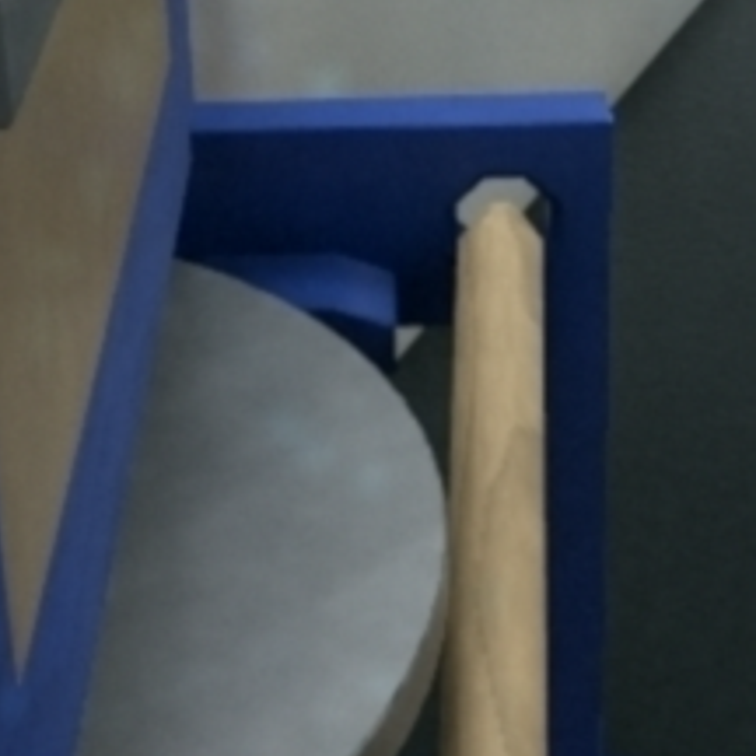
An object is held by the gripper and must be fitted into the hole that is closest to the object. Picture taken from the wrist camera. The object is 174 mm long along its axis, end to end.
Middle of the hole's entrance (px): x=504, y=226
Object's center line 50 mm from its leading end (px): x=495, y=615
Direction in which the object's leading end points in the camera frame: [0.04, -0.63, 0.78]
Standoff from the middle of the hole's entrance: 2.6 mm
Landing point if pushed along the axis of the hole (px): x=499, y=201
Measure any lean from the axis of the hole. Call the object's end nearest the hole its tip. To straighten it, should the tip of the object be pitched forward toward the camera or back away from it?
The tip should be pitched back away from the camera.
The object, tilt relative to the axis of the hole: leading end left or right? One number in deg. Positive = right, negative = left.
5
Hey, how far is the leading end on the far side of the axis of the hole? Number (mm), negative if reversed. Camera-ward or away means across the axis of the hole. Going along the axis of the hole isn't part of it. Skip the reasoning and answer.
-2.8
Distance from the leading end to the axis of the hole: 2.8 mm
